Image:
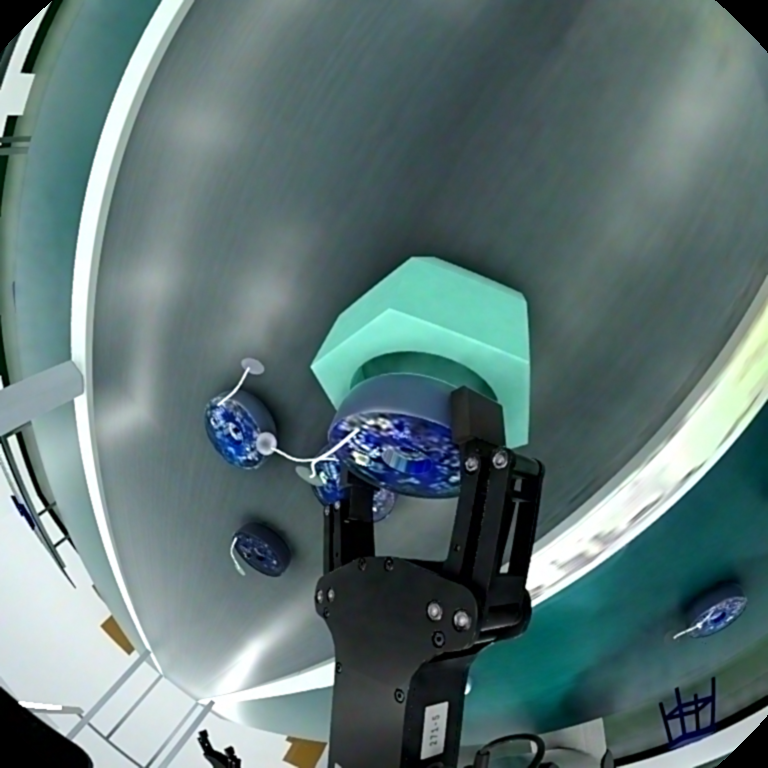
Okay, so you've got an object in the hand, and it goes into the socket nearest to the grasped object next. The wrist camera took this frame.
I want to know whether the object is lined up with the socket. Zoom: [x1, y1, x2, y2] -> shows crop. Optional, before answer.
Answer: [280, 260, 560, 540]
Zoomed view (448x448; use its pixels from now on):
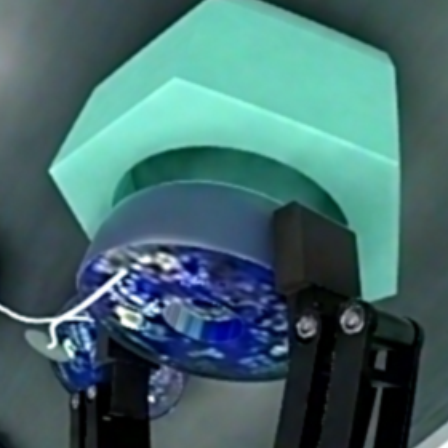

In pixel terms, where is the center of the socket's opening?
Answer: (228, 236)

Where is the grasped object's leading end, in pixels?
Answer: (220, 259)

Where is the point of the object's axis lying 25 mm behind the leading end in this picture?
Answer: (197, 341)

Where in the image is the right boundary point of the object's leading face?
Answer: (331, 286)

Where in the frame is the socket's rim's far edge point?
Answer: (212, 296)

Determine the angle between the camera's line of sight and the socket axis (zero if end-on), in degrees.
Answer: 53.4 degrees

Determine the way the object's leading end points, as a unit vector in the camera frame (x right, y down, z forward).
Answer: [0.27, -0.73, 0.63]

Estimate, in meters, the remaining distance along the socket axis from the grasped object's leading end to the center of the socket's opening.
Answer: 0.0078 m

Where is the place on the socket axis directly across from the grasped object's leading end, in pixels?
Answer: (222, 259)

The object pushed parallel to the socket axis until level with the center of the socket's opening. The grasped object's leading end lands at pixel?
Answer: (226, 236)
